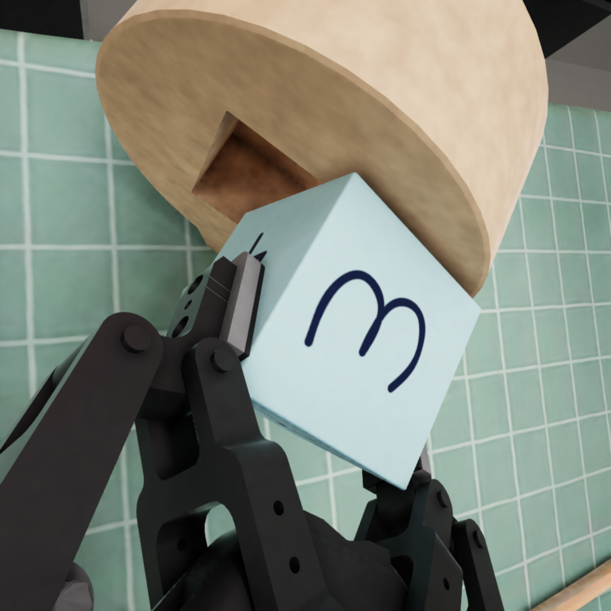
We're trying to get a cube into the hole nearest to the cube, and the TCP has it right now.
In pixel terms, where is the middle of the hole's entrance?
(282, 215)
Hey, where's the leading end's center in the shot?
(354, 256)
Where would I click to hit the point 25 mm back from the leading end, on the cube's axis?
(324, 312)
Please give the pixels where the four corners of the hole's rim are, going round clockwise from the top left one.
(226, 109), (402, 244), (316, 277), (191, 192)
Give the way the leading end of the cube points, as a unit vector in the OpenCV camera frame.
[0.47, -0.83, 0.29]
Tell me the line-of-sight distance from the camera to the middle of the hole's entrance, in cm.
17.1 cm
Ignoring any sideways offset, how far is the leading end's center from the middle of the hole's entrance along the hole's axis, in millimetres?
3.4 mm
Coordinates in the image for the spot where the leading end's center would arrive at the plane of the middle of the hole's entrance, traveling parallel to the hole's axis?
(358, 249)
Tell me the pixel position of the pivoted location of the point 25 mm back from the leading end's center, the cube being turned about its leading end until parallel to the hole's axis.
(325, 313)
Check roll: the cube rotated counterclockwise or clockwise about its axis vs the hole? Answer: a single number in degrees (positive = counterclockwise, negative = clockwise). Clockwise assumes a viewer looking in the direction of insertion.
-12.2
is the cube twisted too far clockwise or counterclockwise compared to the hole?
clockwise
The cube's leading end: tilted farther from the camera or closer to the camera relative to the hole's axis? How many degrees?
0.1° farther
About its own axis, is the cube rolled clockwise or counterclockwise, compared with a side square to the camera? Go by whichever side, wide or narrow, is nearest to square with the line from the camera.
Clockwise
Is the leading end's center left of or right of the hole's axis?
Right
